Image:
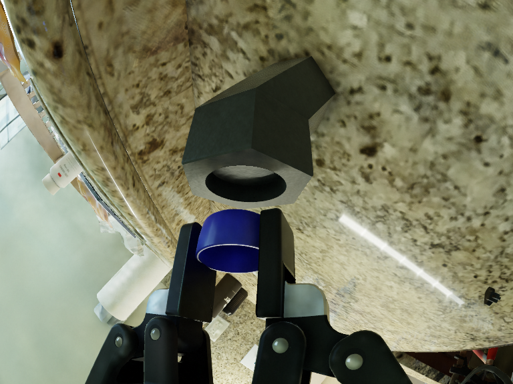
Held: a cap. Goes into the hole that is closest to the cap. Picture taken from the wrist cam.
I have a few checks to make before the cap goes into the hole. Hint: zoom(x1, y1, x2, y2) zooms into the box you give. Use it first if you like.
zoom(200, 130, 360, 290)
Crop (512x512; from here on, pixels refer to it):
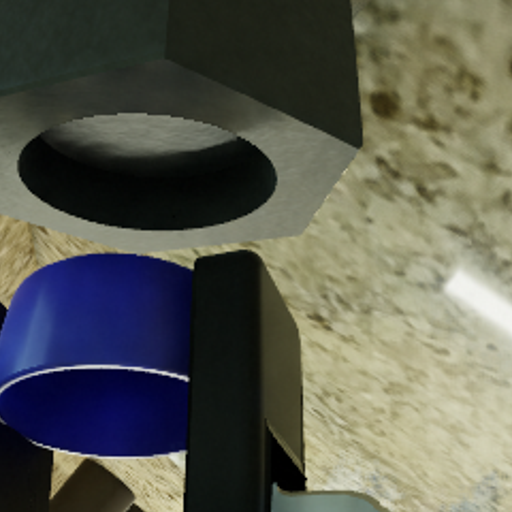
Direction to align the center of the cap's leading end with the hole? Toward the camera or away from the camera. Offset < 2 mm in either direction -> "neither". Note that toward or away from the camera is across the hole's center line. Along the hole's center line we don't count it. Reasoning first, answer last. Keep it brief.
Leading end at (121, 308), hole at (146, 181)
Gap along the axis ≈ 17.9 mm
Pushed straight in, it lands at (131, 181)
Its miss has a component of 1.0 px away from the camera
Scale that way ≈ 3.18 px/mm
Offset = 1.0 / 3.18 = 0.3 mm
Final answer: neither
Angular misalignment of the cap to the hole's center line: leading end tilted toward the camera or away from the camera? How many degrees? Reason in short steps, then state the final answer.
If it were straight, the cap would be seen about 74° from end-on
It's seen about 61° from end-on
Its tail end leans 74 - 61 = 13° toward the camera, so its leading end points away from the camera
Final answer: away, 13°
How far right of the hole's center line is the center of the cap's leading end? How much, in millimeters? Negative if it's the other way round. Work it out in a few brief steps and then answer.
Leading end at (121, 308), hole at (146, 181)
Gap along the axis ≈ 17.9 mm
Pushed straight in, it lands at (131, 181)
Its miss has a component of 14.4 px left
Scale that way ≈ 7.37 px/mm
Offset = 14.4 / 7.37 = 2.0 mm
Final answer: -2.0
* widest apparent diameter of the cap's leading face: 217 px
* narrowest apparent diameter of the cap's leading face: 110 px
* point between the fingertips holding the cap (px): (121, 313)
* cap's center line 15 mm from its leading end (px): (113, 418)
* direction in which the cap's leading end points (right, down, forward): [0.02, -0.79, 0.62]
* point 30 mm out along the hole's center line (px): (130, 403)
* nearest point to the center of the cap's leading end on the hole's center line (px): (136, 309)
